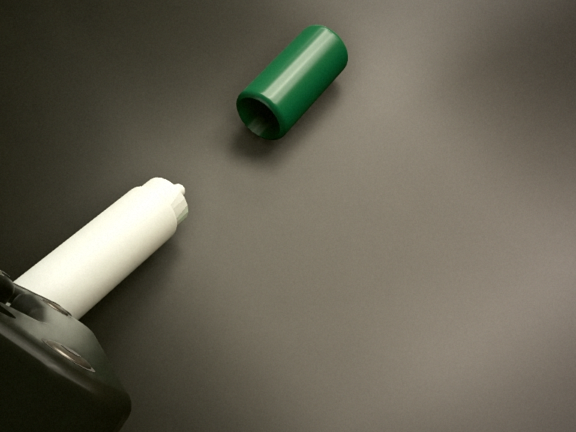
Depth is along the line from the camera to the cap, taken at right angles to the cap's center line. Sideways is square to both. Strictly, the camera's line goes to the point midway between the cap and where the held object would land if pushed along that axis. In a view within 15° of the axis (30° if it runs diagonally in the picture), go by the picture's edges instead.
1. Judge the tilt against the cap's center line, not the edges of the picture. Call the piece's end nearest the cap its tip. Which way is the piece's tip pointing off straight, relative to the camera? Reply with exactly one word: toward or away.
away
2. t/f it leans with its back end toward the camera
true
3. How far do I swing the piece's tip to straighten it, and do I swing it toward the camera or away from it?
10.7°, toward the camera
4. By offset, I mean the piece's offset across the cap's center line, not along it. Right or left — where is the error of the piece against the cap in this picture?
Left
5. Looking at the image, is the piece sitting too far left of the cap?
Yes
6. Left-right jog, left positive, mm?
-2.4 mm
